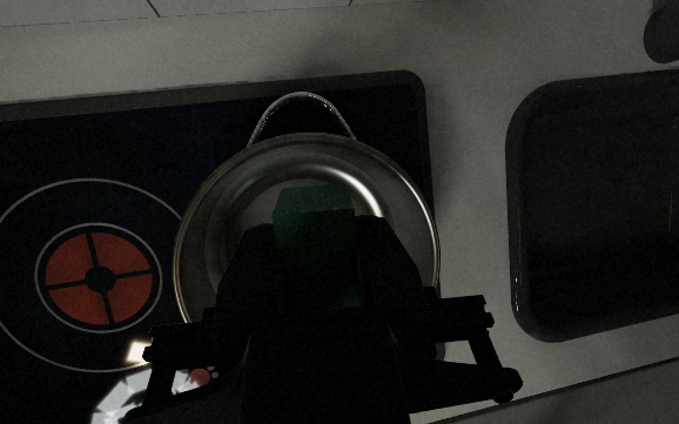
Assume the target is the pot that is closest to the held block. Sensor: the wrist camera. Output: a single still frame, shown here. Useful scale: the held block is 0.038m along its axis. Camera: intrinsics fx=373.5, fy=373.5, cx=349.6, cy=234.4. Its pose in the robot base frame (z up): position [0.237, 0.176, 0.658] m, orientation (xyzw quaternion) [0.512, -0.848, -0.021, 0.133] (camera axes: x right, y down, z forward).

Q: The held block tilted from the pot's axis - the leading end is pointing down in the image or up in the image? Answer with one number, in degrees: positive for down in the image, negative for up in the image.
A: -9
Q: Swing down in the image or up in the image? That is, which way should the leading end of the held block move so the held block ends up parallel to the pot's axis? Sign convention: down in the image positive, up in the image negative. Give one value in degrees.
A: 9
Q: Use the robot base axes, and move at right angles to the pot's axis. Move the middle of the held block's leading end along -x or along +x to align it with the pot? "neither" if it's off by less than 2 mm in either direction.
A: -x
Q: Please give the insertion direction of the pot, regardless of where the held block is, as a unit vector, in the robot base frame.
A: [0.00, 0.00, -1.00]
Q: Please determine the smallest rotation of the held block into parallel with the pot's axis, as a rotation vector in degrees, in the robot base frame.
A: [10, 6, 0]
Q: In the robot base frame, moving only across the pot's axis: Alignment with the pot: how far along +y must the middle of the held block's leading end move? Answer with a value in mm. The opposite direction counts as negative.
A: 9.5
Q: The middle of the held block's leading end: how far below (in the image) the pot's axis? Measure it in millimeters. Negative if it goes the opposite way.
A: -20.9
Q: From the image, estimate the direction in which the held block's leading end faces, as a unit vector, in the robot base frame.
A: [0.10, -0.17, -0.98]
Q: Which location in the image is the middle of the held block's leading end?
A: (317,227)
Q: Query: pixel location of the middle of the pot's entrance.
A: (316,271)
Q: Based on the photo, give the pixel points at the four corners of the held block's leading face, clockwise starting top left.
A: (281,188), (345,183), (349,263), (290,268)
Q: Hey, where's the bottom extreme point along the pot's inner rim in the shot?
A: (317,387)
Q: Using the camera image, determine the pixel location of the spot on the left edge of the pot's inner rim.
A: (179,278)
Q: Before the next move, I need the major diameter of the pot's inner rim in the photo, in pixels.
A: 258
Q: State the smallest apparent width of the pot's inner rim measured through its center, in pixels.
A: 245
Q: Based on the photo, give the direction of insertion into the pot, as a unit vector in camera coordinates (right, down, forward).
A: [-0.20, -0.17, 0.96]
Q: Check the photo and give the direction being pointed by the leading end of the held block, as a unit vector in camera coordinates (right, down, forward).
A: [-0.09, -0.34, 0.94]
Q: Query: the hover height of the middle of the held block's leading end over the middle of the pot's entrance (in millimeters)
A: 6.2
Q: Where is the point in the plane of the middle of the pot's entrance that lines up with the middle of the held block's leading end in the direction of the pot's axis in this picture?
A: (315,225)
